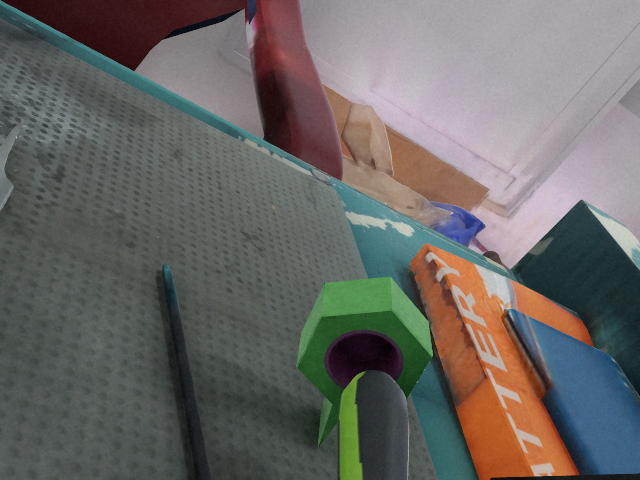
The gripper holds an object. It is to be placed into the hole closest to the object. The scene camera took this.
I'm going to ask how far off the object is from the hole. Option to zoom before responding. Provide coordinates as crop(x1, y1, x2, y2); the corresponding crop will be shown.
crop(260, 210, 530, 480)
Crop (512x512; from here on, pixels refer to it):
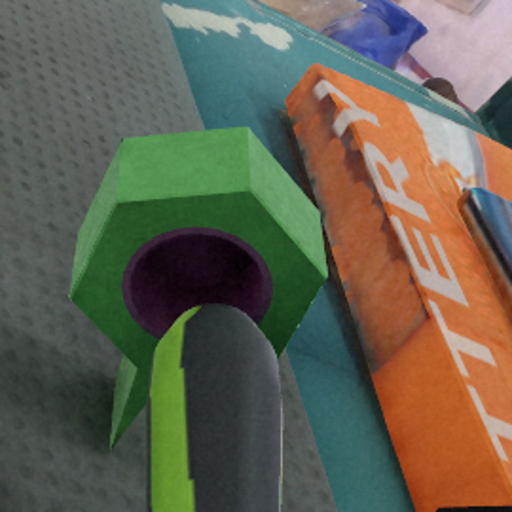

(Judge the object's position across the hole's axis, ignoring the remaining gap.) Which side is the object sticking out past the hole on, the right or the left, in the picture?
right

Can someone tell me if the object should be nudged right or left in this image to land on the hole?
It should be nudged left.

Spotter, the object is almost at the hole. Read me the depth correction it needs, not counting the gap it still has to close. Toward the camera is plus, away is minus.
-2 mm

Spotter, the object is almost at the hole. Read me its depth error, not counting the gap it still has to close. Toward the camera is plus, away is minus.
+2 mm

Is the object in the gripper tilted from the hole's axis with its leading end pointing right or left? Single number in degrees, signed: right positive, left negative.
0.0

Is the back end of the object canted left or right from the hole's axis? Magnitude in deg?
0.0°

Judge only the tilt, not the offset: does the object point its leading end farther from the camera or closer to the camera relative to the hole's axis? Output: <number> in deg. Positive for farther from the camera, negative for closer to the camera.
-0.6

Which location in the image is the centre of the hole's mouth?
(197, 289)

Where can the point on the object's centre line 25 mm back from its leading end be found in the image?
(216, 465)

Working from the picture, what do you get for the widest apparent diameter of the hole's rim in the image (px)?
136 px

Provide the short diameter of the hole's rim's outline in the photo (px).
108 px

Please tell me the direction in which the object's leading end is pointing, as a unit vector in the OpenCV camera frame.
[0.06, -0.47, 0.88]

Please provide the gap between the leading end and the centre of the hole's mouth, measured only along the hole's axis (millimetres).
13 mm

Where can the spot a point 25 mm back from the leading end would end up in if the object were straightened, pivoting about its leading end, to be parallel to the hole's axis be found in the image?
(216, 464)

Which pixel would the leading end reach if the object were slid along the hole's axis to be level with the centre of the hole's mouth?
(213, 275)
